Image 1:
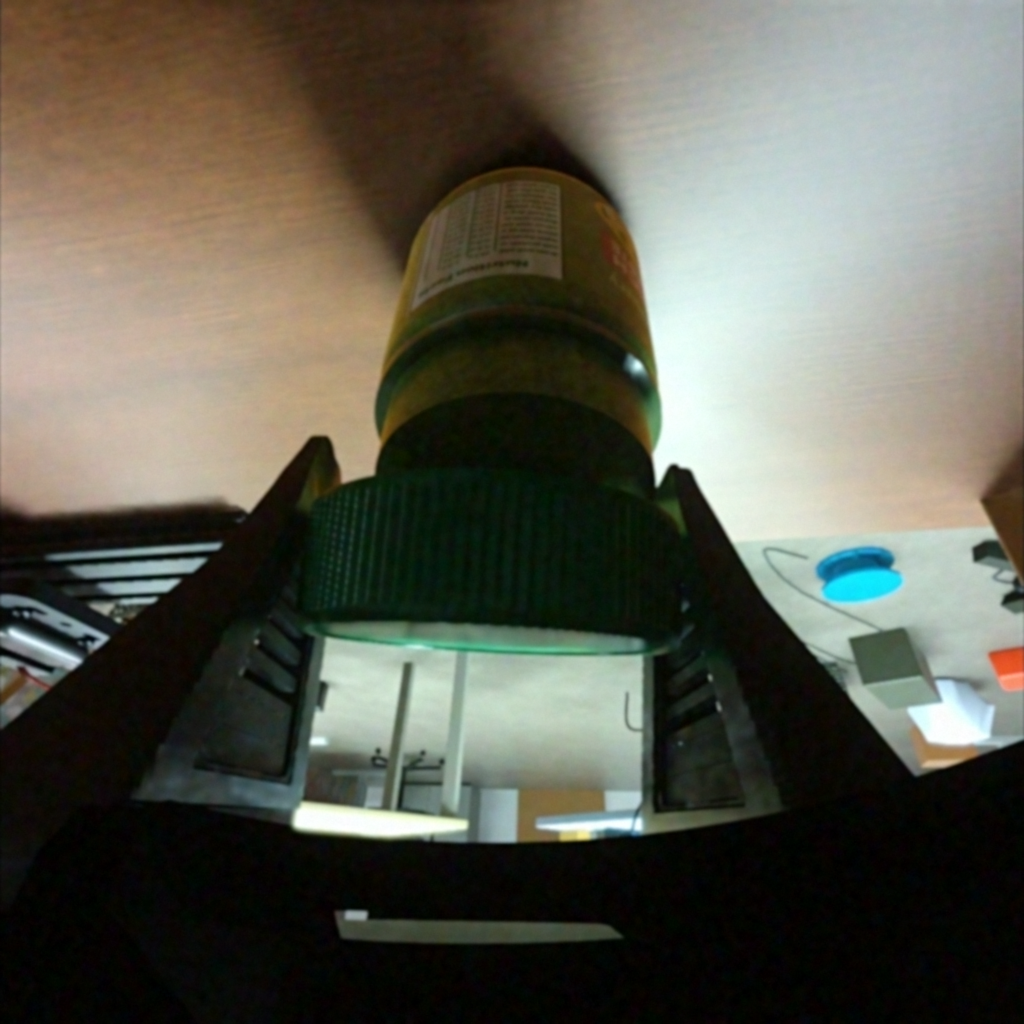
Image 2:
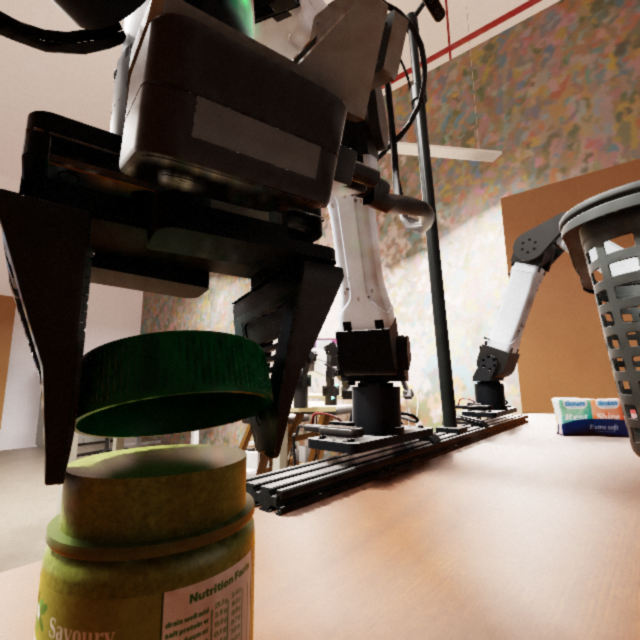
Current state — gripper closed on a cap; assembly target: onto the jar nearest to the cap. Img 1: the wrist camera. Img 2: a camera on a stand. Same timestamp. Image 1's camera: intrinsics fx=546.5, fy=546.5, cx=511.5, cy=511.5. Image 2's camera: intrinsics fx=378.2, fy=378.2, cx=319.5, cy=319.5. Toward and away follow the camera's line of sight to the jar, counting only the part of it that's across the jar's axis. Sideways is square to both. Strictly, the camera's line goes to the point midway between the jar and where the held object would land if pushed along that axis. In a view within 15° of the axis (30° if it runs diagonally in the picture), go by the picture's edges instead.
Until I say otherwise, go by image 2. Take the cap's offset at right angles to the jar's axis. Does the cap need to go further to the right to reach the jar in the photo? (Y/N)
N
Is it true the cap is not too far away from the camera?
Yes
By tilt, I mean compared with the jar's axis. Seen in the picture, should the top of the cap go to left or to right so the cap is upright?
right
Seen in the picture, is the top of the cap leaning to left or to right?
left
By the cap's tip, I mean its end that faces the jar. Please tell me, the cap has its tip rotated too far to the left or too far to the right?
Too far to the right.
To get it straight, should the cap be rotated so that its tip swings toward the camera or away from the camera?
Away from the camera
